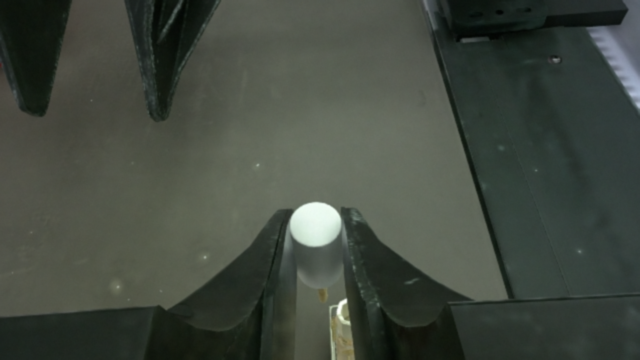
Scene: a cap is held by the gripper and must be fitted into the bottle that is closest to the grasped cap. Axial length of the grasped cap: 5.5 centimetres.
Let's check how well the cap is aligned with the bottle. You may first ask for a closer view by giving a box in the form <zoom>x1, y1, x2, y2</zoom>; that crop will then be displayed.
<zoom>270, 230, 390, 350</zoom>
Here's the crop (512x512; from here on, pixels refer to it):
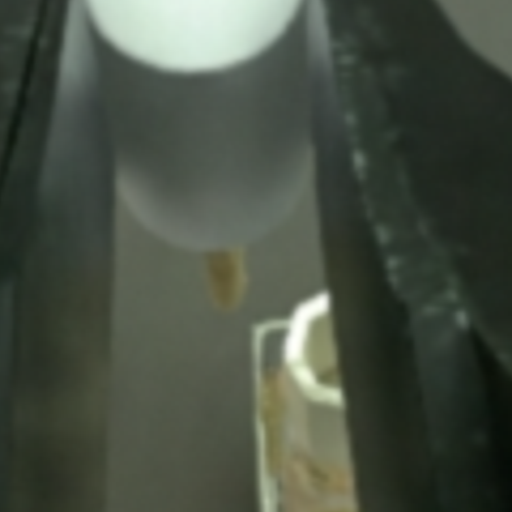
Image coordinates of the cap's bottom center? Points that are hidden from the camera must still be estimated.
(228, 298)
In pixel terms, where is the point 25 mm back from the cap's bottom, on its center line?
(214, 172)
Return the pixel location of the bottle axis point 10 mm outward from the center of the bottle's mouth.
(345, 304)
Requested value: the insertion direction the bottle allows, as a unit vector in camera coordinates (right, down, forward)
[0.06, 0.59, 0.81]
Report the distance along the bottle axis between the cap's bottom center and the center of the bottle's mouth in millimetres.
2.8 mm
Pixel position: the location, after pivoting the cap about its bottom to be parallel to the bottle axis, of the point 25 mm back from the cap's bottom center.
(210, 176)
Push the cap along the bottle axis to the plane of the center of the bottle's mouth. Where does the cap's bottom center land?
(229, 310)
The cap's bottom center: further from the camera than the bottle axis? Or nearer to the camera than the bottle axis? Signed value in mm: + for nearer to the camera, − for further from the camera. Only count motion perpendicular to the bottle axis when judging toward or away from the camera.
-4.3
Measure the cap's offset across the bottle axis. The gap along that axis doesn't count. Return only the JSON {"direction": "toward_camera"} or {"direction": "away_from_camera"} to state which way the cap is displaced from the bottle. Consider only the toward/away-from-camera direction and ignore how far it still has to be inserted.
{"direction": "away_from_camera"}
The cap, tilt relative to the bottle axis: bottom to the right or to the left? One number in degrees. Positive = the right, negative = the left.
-1
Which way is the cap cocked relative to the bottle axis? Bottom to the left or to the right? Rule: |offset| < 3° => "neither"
neither
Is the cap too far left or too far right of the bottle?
left
